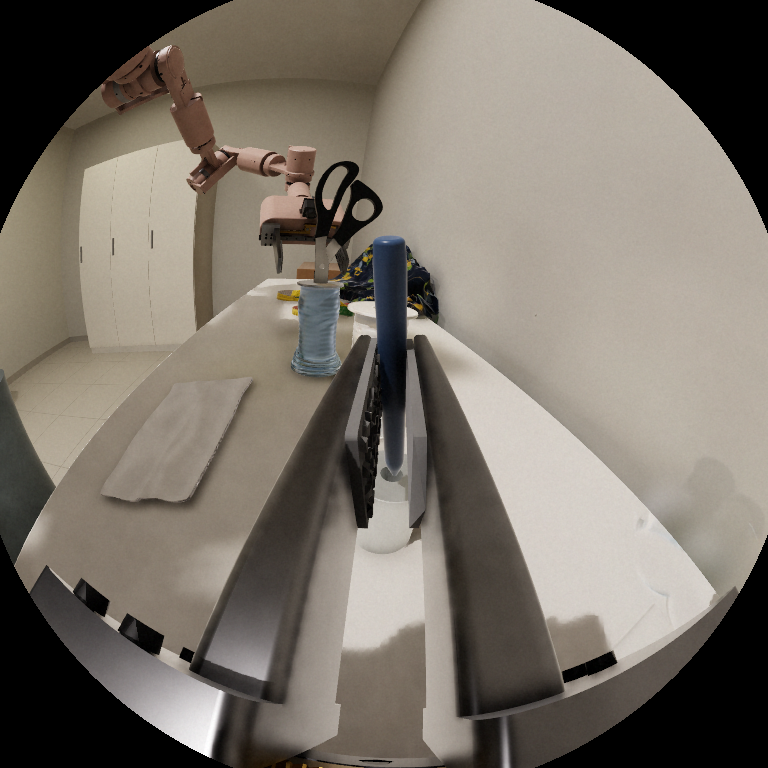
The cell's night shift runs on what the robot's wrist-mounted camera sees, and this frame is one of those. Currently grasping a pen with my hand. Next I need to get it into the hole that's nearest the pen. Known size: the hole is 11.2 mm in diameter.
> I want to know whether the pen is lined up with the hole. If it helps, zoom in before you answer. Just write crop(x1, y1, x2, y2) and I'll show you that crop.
crop(290, 410, 440, 560)
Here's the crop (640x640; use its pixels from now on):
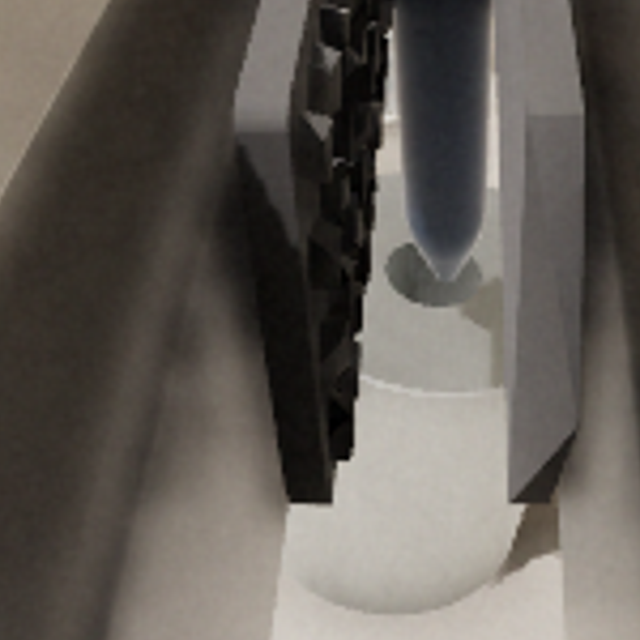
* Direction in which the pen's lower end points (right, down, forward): [0.04, 0.75, 0.66]
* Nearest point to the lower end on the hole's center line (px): (442, 226)
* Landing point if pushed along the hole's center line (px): (436, 325)
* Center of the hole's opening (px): (433, 272)

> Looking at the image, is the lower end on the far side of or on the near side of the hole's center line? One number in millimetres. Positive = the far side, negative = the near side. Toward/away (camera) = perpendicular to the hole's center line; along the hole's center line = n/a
-8.3

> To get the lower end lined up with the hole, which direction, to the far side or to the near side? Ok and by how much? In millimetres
8.3 mm to the far side

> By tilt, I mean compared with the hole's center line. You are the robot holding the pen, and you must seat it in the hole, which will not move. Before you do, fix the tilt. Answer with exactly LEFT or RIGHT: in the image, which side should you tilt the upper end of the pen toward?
RIGHT

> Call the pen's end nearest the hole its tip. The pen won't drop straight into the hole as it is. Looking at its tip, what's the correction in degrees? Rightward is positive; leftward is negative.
-6°
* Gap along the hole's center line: 7.3 mm
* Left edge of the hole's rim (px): (385, 262)
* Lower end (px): (446, 279)
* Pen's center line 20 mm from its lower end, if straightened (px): (476, 134)

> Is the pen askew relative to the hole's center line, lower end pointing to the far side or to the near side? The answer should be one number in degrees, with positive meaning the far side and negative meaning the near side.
16

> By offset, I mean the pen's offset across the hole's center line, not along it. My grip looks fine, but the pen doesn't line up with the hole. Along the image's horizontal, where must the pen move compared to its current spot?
To the left of it.

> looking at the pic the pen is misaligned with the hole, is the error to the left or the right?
to the right
